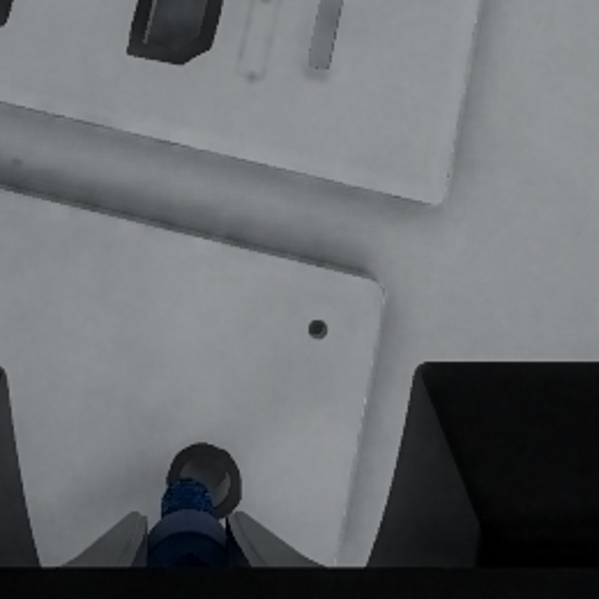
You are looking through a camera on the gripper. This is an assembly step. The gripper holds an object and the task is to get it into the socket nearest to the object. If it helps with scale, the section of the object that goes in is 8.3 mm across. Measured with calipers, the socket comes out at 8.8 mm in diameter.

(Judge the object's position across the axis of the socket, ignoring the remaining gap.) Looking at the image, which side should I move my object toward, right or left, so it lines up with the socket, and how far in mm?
Right, 3.0 mm

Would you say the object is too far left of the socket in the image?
Yes
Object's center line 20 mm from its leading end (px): (188, 556)
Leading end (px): (186, 504)
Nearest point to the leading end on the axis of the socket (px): (205, 504)
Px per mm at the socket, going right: 5.8

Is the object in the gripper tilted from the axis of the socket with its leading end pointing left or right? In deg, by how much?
Left, 1°
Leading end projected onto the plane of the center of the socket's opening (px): (186, 483)
